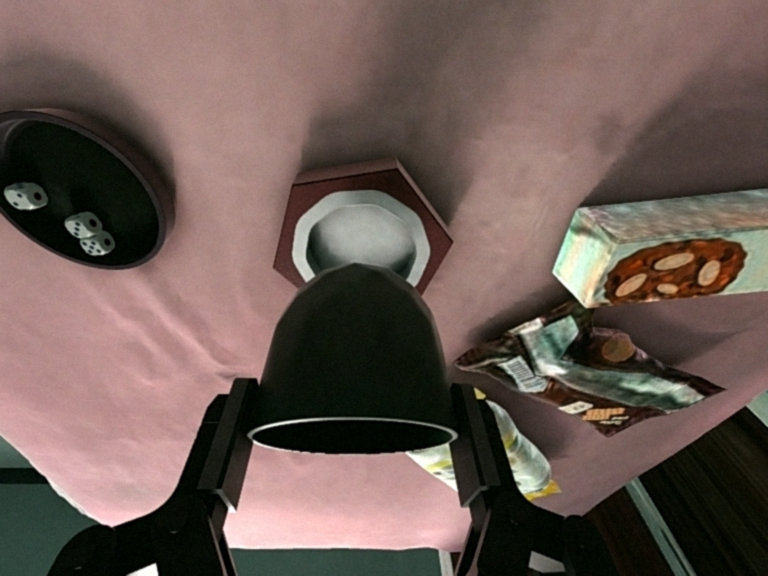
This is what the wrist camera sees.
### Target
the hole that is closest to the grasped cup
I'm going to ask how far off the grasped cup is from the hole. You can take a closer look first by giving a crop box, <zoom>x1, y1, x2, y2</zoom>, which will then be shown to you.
<zoom>230, 70, 650, 490</zoom>
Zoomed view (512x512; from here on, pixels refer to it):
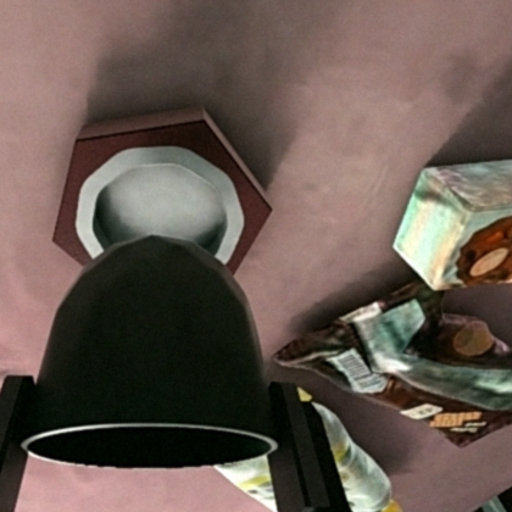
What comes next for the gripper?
Tilt the grasped cup's tail end 18.6° closer to the camera, pivoting on its leading end. Shift the grasped cup 1.3 mm closer to the camera. Then push it straight in.
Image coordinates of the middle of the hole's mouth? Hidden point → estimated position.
(160,226)
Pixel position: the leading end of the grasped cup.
(158,268)
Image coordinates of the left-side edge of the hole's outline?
(91,223)
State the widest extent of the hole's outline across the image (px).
135 px
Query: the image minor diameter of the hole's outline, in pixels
114 px
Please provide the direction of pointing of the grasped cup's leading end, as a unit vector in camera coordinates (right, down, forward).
[-0.01, -0.83, 0.56]
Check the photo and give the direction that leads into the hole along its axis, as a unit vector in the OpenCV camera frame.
[-0.03, -0.61, 0.79]
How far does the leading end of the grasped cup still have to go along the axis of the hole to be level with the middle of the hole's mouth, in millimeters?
30.6 mm
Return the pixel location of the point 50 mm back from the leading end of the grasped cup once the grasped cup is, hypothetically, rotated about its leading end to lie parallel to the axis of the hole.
(154,368)
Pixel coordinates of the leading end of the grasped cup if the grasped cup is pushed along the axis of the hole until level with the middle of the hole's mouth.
(160,229)
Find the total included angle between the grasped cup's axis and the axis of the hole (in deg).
18.6°
